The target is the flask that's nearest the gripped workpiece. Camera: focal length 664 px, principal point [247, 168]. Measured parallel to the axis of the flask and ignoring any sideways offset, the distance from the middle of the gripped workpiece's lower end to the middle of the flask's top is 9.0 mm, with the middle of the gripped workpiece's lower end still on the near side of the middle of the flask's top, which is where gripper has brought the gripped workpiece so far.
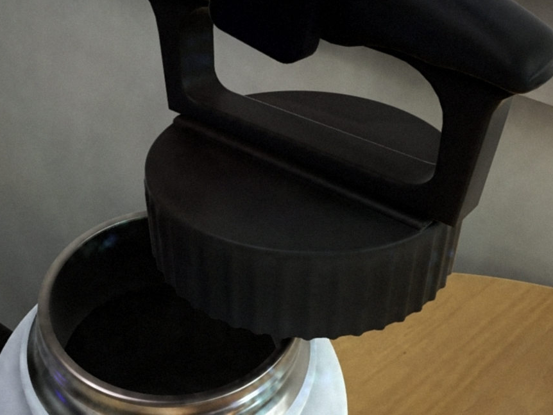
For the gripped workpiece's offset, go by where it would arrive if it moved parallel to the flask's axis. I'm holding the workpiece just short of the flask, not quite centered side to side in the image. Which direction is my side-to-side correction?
Leftward.

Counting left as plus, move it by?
28 mm

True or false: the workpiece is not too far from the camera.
False

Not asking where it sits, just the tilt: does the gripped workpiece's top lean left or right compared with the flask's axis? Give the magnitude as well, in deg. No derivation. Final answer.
5.5° left

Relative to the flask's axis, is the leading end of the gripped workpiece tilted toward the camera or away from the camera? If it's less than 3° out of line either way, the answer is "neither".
Toward

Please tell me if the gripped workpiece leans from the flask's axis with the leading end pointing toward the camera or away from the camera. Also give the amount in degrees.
5.5° toward
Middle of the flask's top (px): [172, 289]
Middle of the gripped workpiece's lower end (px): [301, 232]
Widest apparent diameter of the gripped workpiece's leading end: 303 px
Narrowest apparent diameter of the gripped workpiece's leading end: 182 px
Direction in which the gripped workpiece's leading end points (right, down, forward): [0.01, 0.86, 0.52]
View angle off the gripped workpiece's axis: 53.5°
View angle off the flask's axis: 42.6°
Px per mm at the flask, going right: 4.5
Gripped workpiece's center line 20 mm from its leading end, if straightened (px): [313, 162]
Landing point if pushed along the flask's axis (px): [296, 260]
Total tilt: 7.8°
